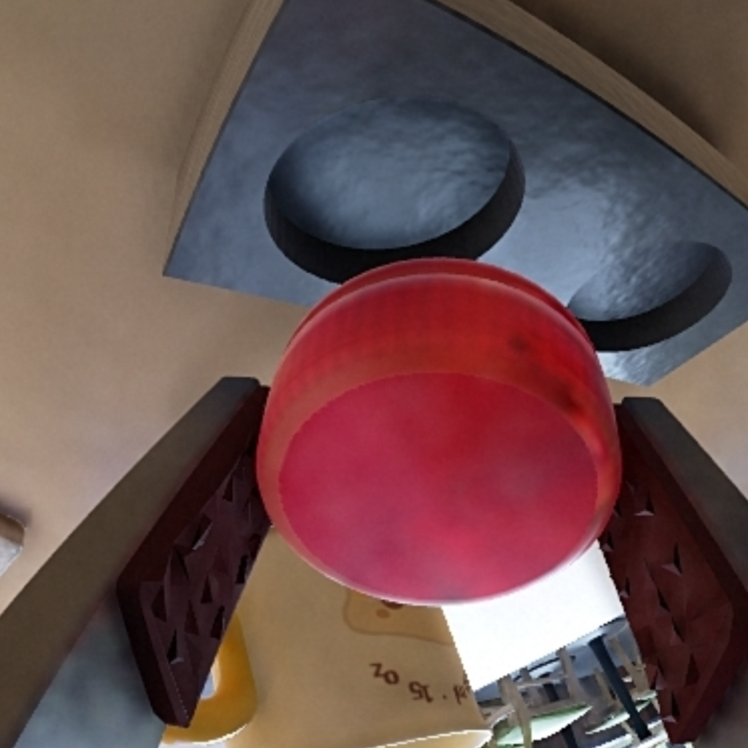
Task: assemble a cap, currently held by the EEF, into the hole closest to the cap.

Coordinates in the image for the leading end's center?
(440, 409)

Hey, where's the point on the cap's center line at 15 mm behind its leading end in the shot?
(438, 492)

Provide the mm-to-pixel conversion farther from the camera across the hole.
4.3

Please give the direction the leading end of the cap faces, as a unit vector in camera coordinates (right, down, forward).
[-0.01, -0.56, 0.83]

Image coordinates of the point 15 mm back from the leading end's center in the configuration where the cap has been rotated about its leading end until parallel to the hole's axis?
(462, 522)

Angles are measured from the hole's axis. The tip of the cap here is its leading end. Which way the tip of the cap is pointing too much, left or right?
It points too much to the right.

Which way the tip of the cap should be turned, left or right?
It should be turned to the left.

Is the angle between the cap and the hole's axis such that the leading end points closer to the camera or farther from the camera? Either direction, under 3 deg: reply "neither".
farther

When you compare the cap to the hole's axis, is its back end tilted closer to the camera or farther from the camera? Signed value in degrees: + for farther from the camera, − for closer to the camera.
-28

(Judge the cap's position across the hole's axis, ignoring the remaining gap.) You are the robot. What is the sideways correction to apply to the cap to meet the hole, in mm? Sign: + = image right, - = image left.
-0.8 mm

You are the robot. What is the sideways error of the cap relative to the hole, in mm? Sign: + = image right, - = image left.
+0.8 mm

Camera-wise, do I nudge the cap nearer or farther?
farther

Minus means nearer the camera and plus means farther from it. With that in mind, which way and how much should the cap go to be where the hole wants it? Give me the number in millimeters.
+2.1 mm

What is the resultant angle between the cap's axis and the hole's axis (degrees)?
29 deg
